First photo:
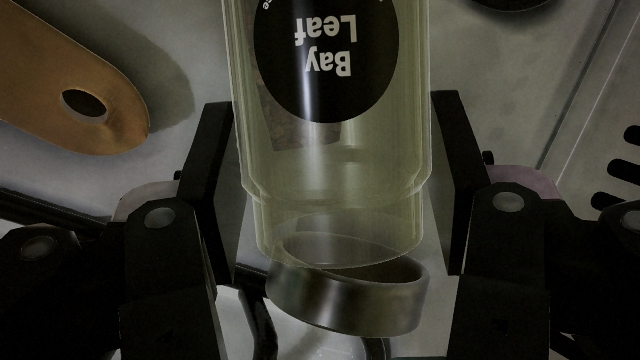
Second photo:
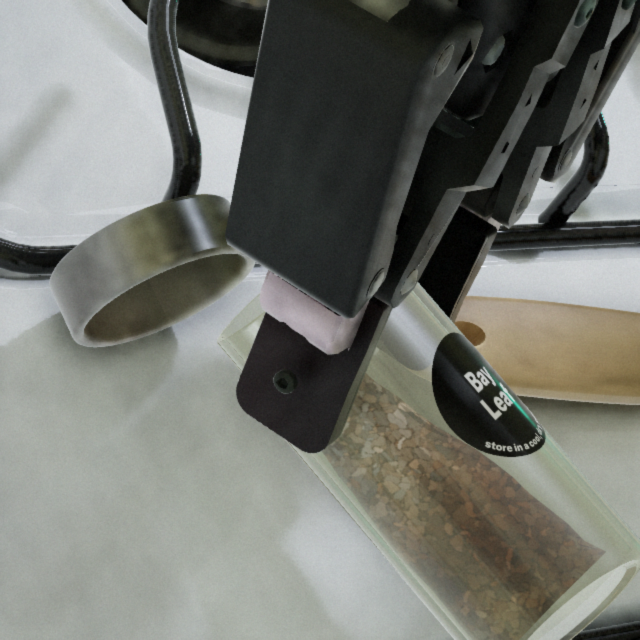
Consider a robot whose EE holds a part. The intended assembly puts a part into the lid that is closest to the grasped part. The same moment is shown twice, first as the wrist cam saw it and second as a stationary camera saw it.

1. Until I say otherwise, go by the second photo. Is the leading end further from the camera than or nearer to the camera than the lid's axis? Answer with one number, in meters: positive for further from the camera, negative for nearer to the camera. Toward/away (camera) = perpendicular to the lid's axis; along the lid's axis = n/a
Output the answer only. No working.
-0.0111
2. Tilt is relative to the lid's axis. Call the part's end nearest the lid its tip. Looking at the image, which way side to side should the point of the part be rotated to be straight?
Right
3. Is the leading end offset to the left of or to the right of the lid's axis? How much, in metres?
0.0242 m right
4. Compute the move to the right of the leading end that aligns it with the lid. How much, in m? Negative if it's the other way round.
-0.0242
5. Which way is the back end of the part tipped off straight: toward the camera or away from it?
The back end is tipped away from the camera.
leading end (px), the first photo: (339, 235)
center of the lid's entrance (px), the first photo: (352, 255)
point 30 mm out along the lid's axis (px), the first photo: (376, 148)
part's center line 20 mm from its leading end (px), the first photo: (334, 151)
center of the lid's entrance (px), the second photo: (166, 299)
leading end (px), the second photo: (285, 283)
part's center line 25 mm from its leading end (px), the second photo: (362, 373)
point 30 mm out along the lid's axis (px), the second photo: (225, 422)
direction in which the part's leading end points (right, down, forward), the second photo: [-0.65, -0.76, 0.07]
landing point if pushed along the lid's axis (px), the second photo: (261, 237)
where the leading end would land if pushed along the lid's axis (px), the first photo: (329, 282)
